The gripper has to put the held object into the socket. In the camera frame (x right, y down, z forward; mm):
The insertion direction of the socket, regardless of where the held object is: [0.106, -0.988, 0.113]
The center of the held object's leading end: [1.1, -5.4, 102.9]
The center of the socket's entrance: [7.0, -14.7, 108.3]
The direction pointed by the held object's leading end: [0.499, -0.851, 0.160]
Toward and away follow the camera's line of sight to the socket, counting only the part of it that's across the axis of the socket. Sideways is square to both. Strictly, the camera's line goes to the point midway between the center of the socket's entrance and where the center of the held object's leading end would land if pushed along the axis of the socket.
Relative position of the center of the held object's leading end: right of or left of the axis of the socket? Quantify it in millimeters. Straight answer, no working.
4.8 mm left
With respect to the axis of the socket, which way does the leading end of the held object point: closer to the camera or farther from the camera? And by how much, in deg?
4° farther
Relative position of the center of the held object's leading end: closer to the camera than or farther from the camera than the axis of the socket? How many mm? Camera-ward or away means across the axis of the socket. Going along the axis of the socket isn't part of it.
4.4 mm closer
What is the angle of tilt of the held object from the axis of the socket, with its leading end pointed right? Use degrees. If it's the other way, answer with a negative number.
24
